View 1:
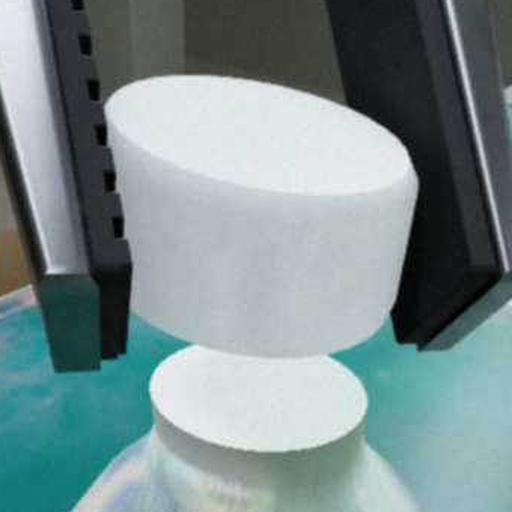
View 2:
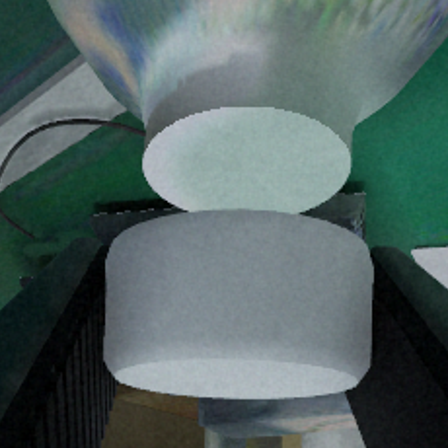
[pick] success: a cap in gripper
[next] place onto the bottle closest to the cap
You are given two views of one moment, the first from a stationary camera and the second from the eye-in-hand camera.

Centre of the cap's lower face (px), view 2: (238,259)
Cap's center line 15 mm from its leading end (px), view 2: (235,367)
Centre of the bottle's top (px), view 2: (245,171)
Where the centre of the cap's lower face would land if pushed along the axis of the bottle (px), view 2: (240,163)
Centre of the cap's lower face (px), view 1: (255,277)
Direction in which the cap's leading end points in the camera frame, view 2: [0.03, -0.98, 0.17]
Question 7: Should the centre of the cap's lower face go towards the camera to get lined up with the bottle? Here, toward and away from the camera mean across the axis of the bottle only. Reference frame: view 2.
No
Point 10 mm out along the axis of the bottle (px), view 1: (264,320)
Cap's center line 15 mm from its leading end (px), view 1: (264,148)
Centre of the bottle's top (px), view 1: (261,388)
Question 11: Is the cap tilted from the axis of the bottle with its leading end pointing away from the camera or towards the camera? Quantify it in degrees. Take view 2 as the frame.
Towards, 6°
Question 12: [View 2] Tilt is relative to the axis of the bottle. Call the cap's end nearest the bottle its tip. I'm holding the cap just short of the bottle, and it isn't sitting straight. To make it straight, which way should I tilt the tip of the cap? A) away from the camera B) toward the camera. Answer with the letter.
A
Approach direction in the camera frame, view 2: [0.04, -0.96, 0.28]
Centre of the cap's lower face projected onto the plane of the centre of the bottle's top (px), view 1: (251,381)
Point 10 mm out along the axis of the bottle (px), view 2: (244,233)
